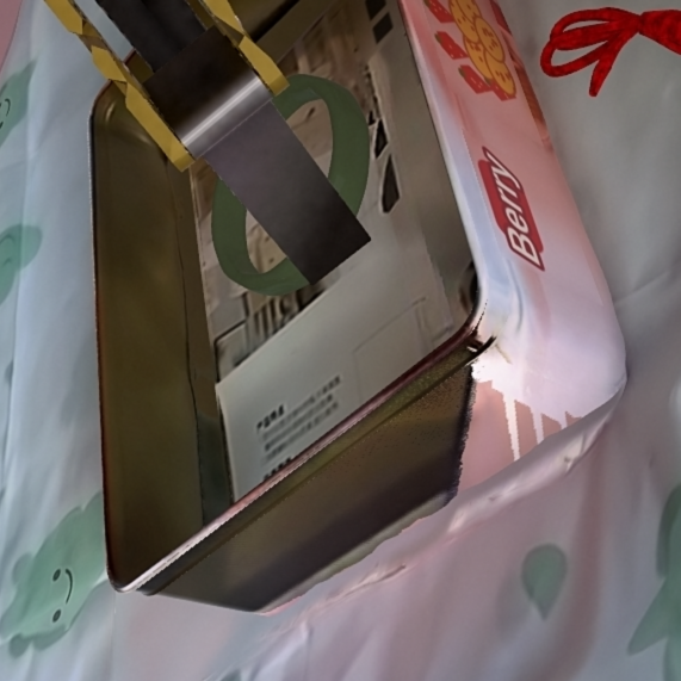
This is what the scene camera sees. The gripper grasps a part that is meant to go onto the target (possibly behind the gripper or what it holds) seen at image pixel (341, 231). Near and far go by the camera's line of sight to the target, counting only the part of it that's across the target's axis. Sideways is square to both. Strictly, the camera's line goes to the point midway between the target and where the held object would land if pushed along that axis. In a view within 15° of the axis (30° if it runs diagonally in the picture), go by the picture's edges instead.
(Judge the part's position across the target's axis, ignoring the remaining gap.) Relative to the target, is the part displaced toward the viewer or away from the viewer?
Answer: Away from the viewer
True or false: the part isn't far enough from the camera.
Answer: False
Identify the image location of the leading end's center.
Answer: [302, 191]
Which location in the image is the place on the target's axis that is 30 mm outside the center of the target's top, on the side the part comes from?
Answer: [266, 195]
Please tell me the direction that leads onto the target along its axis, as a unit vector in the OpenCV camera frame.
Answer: [0.76, 0.28, 0.58]
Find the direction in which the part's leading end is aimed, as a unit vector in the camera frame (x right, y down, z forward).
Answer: [0.79, 0.20, 0.58]
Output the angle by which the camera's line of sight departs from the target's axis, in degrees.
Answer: 55°
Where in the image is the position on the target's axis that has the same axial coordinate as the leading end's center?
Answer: [321, 221]
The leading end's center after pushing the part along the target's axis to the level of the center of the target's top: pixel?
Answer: [321, 201]
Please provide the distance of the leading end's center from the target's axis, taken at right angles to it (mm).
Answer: 18.3 mm
